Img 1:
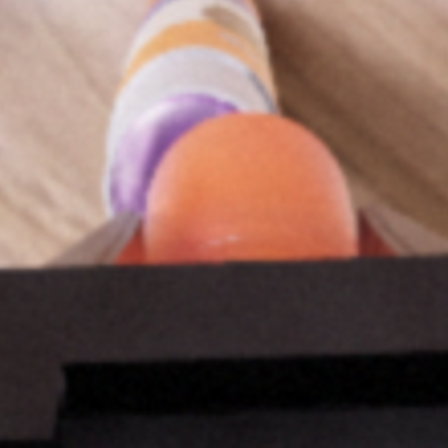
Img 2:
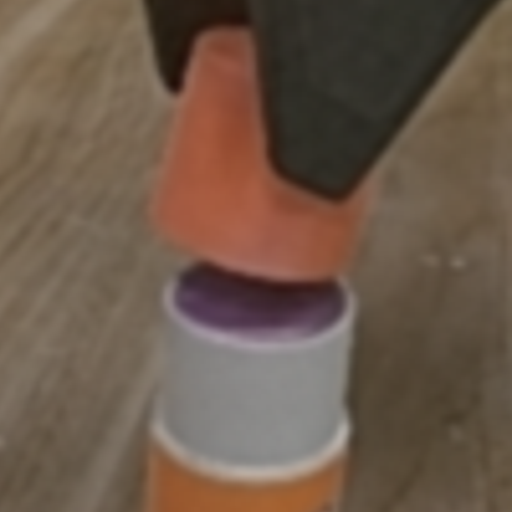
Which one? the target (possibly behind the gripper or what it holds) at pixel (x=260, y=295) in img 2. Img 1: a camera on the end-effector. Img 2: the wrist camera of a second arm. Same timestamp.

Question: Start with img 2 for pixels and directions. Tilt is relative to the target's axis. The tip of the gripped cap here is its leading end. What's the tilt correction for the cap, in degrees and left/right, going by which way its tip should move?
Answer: 11° right
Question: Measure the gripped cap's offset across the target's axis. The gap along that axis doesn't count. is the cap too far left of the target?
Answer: yes
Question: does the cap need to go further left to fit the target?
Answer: no
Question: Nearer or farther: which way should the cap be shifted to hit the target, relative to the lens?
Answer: Nearer
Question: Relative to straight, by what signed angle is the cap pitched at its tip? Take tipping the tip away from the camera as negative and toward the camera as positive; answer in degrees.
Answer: +6°
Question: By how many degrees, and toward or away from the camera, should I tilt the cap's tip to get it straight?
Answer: 6 degrees, away from the camera.
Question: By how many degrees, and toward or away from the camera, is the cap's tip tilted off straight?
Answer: 6 degrees, toward the camera.
